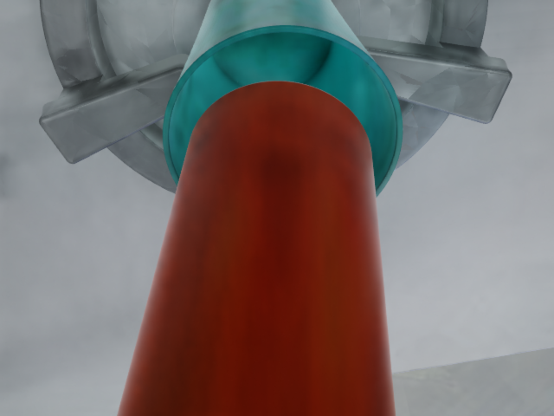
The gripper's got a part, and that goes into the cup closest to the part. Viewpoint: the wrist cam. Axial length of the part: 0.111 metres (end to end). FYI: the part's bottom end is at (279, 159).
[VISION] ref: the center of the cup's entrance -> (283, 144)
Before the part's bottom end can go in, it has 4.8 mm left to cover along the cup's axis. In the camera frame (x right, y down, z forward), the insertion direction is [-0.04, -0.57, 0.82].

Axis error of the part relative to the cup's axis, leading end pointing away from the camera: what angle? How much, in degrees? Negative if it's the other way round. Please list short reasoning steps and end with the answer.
Leading end at (279, 159)
50 mm back along its center line: (261, 373)
If it were straight, that would be at (297, 355)
The difference has a component of 17.1 px away from the camera
At about 5.08 px/mm, that's 17.1 / 5.08 = 3.4 mm
Its back end leans asin(3.4 / 50) = 4° that way, so its leading end points toward the camera
Answer: -4
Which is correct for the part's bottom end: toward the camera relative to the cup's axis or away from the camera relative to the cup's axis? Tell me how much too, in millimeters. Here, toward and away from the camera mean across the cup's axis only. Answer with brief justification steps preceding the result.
Leading end at (279, 159), cup at (283, 144)
Gap along the axis ≈ 4.8 mm
Pushed straight in, it lands at (278, 147)
Its miss has a component of 2.4 px away from the camera
Scale that way ≈ 4.31 px/mm
Offset = 2.4 / 4.31 = 0.6 mm
Answer: away, 0.6 mm
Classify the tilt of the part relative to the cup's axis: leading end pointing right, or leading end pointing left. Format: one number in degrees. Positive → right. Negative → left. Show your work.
Leading end at (279, 159)
50 mm back along its center line: (261, 373)
If it were straight, that would be at (297, 355)
The difference has a component of 37.8 px left
At about 7.56 px/mm, that's 37.8 / 7.56 = 5.0 mm
Its back end leans asin(5.0 / 50) = 6° that way, so its leading end points right
Answer: 6
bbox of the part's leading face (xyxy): [189, 77, 371, 227]
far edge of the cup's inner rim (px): (291, 235)
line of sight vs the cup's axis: 29°
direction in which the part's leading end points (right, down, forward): [0.05, -0.63, 0.77]
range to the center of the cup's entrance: 12.5 cm
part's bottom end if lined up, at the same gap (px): (284, 156)
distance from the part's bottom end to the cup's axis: 1.1 mm
